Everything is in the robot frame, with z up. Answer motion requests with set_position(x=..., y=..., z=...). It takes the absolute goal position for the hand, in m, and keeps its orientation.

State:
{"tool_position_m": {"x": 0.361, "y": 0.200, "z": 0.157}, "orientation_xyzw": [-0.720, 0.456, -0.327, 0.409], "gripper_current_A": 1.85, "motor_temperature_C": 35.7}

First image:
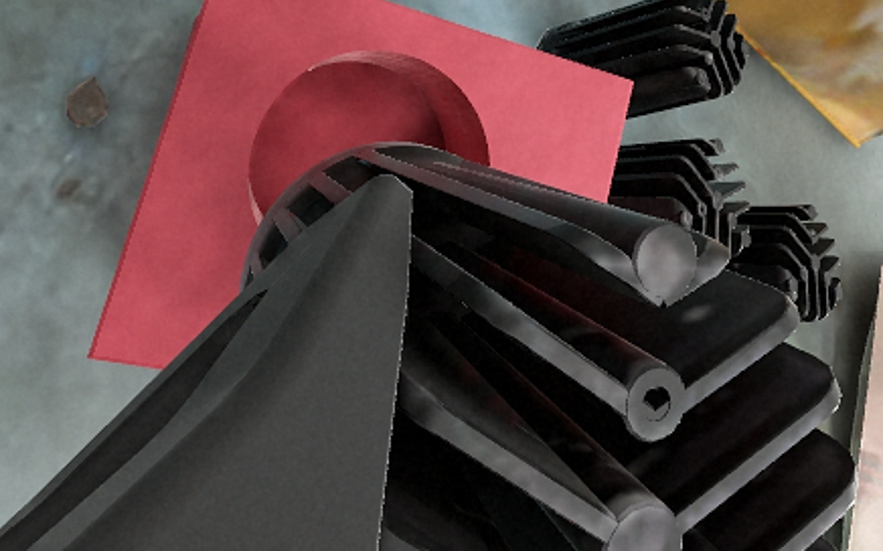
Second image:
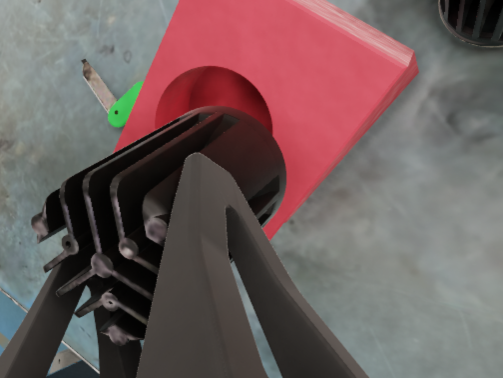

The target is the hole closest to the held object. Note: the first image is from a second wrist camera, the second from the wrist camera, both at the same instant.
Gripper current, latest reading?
1.85 A
